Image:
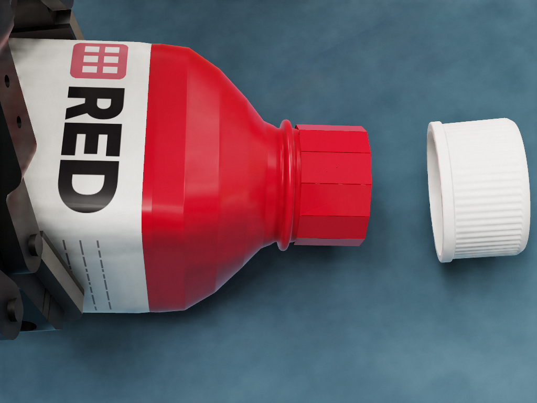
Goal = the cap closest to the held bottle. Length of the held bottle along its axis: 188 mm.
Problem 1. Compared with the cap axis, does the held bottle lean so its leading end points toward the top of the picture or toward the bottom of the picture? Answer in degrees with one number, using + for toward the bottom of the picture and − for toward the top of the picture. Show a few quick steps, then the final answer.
Leading end at (360, 186)
50 mm back along its center line: (180, 182)
If it were straight, that would be at (184, 200)
The difference has a component of 17.6 px toward the top of the picture
At about 3.57 px/mm, that's 17.6 / 3.57 = 4.9 mm
Its back end leans asin(4.9 / 50) = 6° that way, so its leading end points toward the bottom of the picture
Final answer: 6

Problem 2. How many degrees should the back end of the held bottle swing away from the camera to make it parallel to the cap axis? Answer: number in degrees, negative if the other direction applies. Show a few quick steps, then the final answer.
If it were straight, the held bottle would be seen about 89° from end-on
It's seen about 80° from end-on
Its back end leans 89 - 80 = 9° nearer to the camera, so its leading end points further from the camera
Final answer: 9

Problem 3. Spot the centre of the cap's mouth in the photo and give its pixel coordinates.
(434, 192)

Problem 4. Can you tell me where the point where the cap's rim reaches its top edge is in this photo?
(429, 129)

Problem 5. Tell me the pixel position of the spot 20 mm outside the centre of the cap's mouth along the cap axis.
(361, 198)

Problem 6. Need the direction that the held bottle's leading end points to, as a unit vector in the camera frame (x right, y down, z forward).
[1.00, 0.02, 0.07]

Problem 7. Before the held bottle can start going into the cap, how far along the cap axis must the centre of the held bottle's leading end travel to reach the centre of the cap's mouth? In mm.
20.0 mm

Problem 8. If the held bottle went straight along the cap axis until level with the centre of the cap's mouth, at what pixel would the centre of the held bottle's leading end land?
(432, 180)

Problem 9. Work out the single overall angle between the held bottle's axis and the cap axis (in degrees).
11°
